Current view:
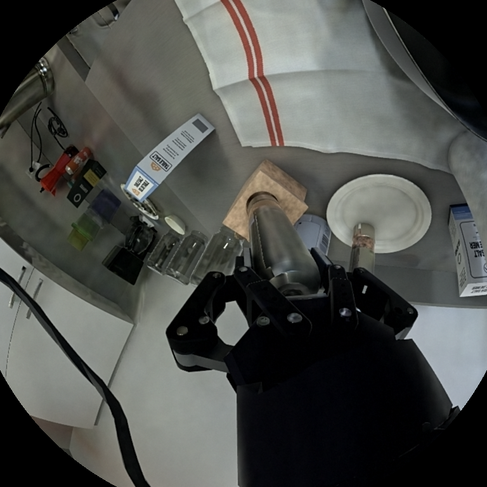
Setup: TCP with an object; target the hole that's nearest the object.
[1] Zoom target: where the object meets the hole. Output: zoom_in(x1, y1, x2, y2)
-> zoom_in(210, 180, 320, 290)
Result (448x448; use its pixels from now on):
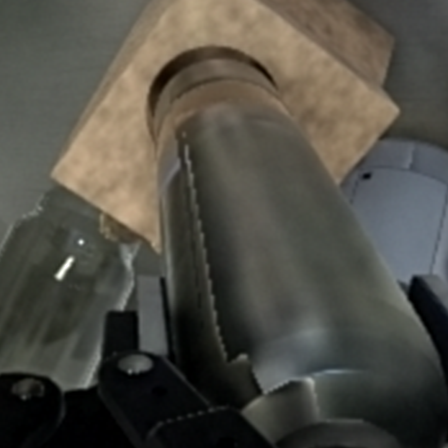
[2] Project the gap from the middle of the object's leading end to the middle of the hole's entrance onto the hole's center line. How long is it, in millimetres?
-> Unclear from this far: roughly 0 to 23 mm. A closer look would help.
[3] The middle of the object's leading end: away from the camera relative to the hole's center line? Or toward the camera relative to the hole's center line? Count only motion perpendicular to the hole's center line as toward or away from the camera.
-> Away
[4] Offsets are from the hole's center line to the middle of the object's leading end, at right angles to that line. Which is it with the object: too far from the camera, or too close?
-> Too far from the camera, 3.4 mm.
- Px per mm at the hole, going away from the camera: 2.3
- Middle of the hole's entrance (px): (213, 112)
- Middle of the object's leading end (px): (218, 121)
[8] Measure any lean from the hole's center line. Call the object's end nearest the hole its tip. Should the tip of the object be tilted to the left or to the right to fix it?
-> The tip should be tilted to the right.
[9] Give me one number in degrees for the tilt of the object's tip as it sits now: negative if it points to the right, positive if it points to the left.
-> +4.4°
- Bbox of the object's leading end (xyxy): [153, 58, 282, 182]
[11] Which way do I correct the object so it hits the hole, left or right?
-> left
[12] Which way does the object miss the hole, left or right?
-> right
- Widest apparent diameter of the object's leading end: 129 px
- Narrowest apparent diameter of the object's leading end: 124 px
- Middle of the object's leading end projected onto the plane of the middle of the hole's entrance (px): (218, 120)
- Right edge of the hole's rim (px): (282, 109)
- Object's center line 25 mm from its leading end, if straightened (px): (220, 142)
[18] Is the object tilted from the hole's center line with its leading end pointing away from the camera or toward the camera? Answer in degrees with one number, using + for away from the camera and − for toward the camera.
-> 1.5
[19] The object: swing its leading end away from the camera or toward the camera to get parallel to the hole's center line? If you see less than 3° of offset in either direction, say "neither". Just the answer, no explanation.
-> neither
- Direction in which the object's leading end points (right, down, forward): [0.00, -0.45, 0.89]
